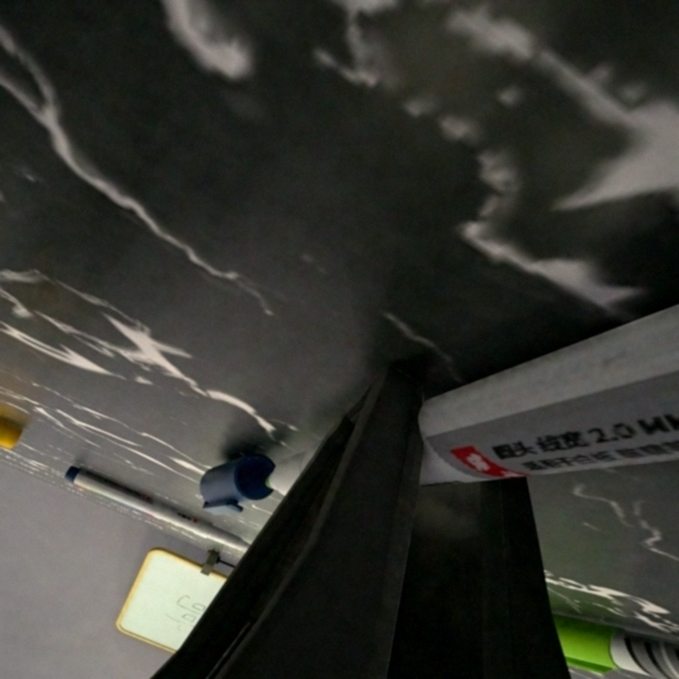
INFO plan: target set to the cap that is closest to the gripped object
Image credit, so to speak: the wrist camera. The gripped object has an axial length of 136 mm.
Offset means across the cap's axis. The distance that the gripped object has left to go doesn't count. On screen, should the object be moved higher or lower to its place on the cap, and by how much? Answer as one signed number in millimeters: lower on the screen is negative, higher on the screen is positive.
+1.9 mm
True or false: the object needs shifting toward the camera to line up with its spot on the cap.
True
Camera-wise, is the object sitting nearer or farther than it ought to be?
farther
